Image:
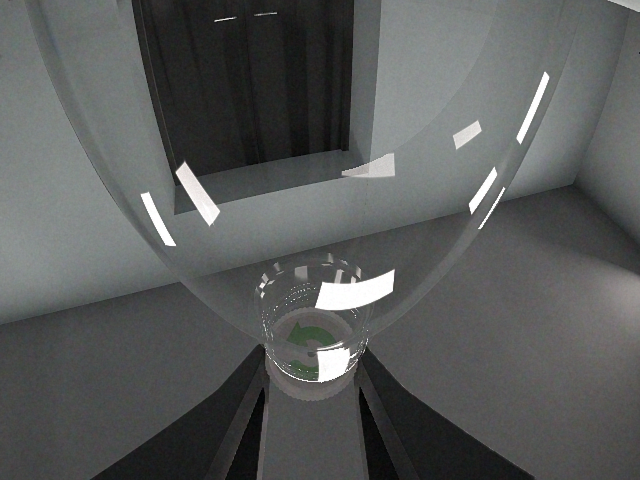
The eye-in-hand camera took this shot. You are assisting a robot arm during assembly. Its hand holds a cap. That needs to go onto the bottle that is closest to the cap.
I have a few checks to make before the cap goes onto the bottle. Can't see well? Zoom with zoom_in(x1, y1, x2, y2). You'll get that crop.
zoom_in(220, 270, 410, 460)
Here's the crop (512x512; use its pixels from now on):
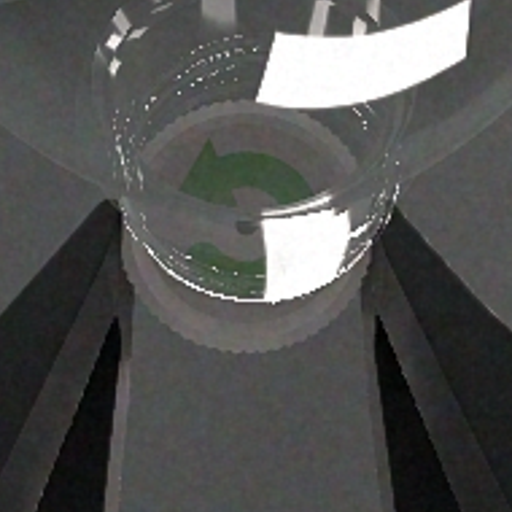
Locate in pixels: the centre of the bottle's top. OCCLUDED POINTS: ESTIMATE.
[257, 183]
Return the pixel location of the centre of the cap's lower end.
[245, 226]
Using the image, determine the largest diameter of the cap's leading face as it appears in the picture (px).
261 px
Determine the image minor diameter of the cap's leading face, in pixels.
253 px
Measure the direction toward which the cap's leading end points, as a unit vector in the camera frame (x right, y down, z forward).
[0.02, -0.32, -0.95]
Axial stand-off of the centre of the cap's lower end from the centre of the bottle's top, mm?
13.9 mm
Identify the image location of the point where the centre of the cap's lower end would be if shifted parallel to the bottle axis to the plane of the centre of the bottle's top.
[242, 171]
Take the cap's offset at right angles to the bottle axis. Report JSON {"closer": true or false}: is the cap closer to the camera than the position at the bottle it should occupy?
{"closer": false}
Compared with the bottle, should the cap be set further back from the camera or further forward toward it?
Further forward
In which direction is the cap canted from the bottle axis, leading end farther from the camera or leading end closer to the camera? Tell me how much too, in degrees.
closer, 27 deg
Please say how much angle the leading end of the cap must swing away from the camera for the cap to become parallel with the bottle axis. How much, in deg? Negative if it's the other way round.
27
